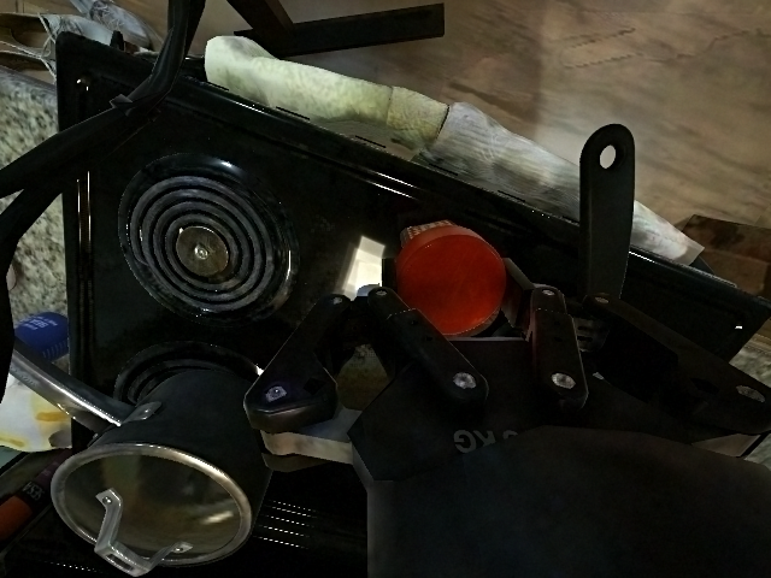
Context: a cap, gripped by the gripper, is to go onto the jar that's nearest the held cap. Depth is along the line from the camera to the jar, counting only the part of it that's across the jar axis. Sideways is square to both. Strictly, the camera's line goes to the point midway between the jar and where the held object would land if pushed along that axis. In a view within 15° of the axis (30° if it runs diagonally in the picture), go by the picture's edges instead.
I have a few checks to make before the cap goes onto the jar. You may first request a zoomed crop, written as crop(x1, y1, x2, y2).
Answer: crop(290, 120, 570, 400)
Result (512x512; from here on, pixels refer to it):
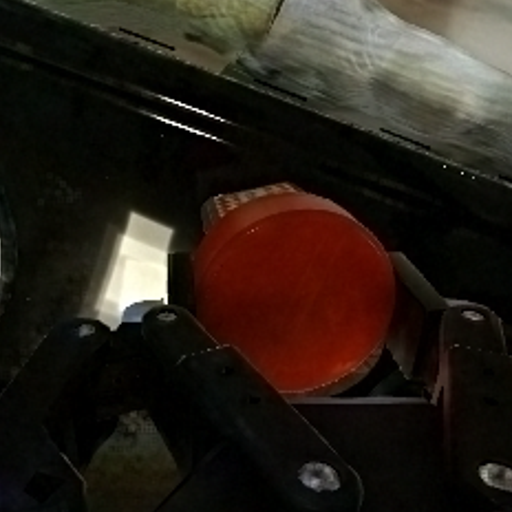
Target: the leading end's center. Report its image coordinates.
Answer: (280, 281)
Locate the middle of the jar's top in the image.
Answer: (312, 335)
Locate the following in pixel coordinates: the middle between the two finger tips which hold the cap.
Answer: (279, 277)
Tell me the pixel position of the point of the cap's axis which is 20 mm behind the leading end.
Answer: (295, 308)
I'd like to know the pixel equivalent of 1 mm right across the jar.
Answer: 3.0
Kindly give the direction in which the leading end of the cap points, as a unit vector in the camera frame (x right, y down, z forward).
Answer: [-0.04, -0.42, 0.91]
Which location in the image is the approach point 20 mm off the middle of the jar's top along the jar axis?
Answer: (327, 361)
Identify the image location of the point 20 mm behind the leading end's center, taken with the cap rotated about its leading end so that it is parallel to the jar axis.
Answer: (292, 303)
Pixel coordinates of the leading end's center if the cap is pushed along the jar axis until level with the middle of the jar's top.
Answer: (275, 273)
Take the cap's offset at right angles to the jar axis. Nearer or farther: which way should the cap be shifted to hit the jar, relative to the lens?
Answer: Farther
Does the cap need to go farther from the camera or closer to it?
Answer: Farther from the camera, by 26 mm.
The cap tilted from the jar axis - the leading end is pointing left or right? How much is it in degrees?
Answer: 0°
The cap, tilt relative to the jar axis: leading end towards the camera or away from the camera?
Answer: Towards
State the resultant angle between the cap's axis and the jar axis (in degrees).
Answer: 5°
